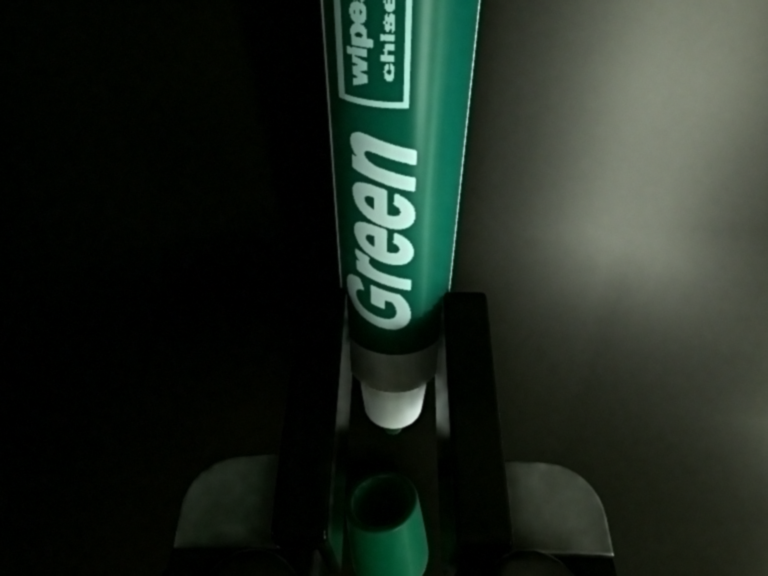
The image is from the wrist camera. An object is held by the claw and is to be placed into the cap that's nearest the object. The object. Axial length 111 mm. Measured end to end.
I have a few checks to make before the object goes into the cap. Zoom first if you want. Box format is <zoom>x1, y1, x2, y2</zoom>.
<zoom>180, 226, 530, 576</zoom>
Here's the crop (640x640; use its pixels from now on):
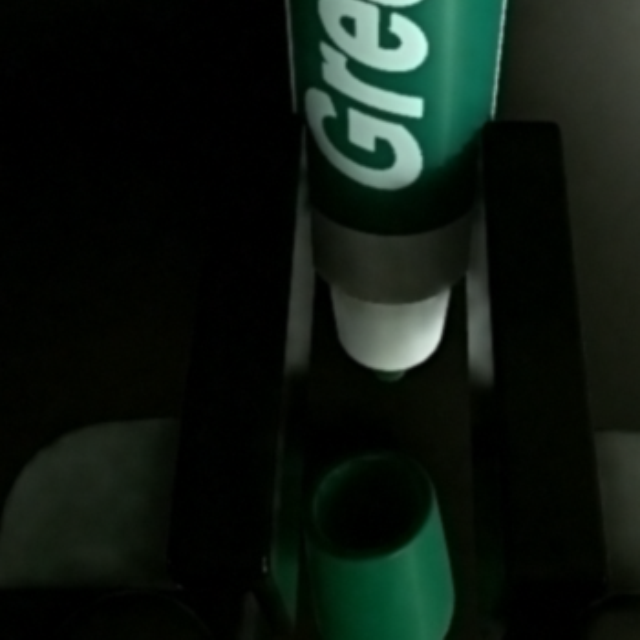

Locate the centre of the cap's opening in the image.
[367, 501]

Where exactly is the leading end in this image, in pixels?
[388, 370]

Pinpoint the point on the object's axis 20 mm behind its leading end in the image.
[390, 246]

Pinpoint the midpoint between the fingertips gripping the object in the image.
[391, 173]

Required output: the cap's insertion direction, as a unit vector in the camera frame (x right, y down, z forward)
[0.16, 0.82, 0.54]

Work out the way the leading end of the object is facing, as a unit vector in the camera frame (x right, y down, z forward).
[0.00, 0.77, 0.64]

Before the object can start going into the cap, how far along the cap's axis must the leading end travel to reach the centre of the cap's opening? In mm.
20.3 mm

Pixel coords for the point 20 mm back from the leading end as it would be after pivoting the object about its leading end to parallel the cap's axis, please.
[359, 233]

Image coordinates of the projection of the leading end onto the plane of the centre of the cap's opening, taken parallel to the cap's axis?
[413, 485]

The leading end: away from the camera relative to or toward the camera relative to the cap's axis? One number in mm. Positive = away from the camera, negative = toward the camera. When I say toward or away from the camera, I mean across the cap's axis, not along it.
0.5

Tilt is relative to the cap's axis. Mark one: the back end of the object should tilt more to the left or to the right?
left

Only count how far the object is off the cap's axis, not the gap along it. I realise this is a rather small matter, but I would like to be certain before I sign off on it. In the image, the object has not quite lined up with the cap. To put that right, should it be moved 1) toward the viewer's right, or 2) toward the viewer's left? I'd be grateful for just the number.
2

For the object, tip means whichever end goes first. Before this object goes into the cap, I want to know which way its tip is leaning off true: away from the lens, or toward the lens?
Away from the lens

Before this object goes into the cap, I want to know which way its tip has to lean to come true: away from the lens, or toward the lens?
Toward the lens
